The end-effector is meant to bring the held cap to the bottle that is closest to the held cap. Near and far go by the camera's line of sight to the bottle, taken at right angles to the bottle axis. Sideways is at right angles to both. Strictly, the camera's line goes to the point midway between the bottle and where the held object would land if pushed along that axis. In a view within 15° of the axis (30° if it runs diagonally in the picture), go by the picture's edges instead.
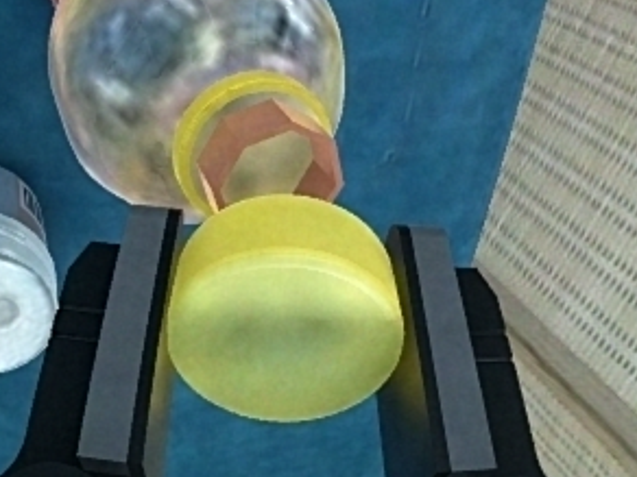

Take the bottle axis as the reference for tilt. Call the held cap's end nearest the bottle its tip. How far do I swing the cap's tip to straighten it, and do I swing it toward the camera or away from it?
11°, toward the camera

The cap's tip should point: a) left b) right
a

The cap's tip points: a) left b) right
b

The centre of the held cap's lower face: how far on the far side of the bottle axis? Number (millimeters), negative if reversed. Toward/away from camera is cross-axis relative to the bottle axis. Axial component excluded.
-4

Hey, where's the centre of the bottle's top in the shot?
[280, 187]

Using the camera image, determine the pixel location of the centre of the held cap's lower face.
[284, 281]

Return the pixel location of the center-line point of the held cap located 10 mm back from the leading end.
[284, 330]

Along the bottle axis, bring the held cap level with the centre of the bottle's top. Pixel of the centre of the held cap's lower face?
[232, 196]

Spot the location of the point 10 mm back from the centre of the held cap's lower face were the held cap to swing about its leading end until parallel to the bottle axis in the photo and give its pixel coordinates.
[314, 327]
